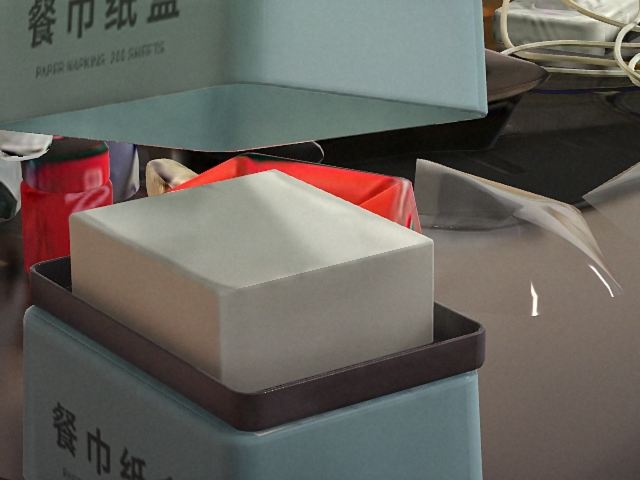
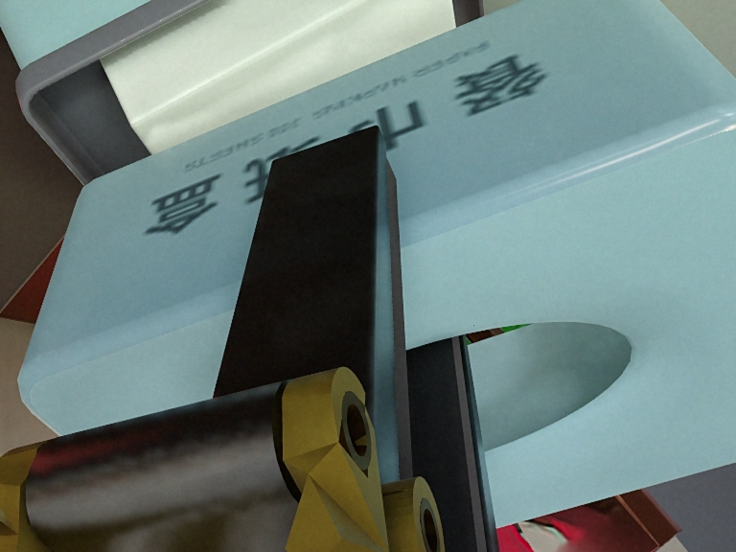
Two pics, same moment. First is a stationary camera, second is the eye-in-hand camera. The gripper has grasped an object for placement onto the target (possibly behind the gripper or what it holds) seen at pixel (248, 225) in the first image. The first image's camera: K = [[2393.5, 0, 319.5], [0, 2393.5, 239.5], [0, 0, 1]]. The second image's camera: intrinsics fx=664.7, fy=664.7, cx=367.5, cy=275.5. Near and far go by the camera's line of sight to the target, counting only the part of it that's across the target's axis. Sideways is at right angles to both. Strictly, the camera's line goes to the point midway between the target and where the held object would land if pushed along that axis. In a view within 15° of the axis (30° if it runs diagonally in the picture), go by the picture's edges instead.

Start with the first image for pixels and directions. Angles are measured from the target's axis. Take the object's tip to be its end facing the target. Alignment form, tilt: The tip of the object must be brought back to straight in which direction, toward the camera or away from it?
The tip must be brought back 24° away from the camera.
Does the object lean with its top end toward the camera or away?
away
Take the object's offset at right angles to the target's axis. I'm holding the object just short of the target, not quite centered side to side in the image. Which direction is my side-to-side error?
Leftward.
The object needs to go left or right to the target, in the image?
Right
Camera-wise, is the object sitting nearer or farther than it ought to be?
nearer
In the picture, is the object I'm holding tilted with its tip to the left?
Yes
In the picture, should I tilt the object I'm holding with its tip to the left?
No
